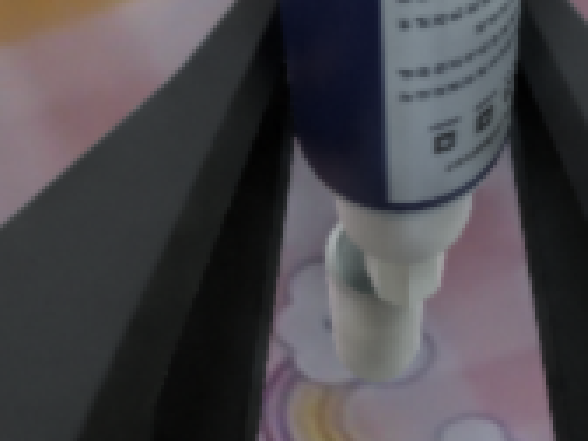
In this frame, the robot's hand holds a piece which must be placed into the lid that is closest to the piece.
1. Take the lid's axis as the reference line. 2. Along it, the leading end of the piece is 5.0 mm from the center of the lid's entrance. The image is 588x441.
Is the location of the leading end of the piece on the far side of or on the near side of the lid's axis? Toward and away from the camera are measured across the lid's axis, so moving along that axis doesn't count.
Near side

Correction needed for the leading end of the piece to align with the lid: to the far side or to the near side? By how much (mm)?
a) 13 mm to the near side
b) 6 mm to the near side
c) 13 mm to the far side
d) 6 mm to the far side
d

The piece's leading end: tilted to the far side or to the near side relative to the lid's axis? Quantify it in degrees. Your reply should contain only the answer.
Far side, 9 degrees

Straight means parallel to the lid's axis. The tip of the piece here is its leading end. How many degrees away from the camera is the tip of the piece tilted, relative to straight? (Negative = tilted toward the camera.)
9°
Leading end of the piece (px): (405, 262)
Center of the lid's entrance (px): (375, 250)
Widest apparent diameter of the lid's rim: 84 px
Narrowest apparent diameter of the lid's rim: 79 px
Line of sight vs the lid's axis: 36 degrees
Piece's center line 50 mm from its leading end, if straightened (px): (403, 26)
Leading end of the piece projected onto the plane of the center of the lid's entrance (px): (405, 282)
